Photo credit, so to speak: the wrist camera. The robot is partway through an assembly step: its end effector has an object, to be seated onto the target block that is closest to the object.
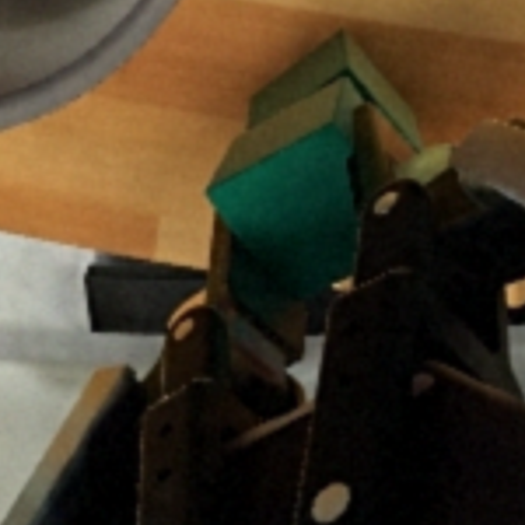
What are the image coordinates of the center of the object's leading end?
(325, 161)
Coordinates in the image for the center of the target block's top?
(336, 154)
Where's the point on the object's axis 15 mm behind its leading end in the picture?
(317, 189)
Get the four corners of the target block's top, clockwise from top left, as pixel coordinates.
(242, 143), (349, 66), (428, 163), (323, 235)
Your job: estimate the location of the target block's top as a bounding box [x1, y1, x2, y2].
[242, 66, 428, 235]
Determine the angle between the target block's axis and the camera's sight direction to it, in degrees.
25
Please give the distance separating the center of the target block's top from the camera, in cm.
20.9 cm
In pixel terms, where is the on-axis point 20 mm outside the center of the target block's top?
(339, 195)
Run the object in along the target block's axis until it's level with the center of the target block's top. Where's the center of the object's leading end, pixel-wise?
(324, 154)
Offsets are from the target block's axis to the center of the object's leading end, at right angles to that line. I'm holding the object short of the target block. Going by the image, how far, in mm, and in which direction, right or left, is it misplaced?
2.5 mm, left
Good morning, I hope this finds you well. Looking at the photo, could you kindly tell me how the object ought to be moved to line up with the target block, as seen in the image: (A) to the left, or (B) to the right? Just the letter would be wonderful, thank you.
B
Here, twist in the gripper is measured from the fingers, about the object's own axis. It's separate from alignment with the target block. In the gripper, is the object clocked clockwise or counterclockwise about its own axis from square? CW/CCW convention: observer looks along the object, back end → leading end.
Clockwise
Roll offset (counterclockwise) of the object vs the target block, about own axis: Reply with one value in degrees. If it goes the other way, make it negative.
-5
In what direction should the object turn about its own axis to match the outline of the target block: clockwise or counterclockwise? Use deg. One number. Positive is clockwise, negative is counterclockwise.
-5
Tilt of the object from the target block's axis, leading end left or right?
Right
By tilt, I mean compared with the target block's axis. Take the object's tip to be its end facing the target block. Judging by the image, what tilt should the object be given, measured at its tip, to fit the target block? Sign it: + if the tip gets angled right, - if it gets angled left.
-7°
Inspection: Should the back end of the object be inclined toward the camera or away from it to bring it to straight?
The back end should be inclined 3° away from the camera.
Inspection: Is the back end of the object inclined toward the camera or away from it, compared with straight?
The back end is inclined 3° toward the camera.
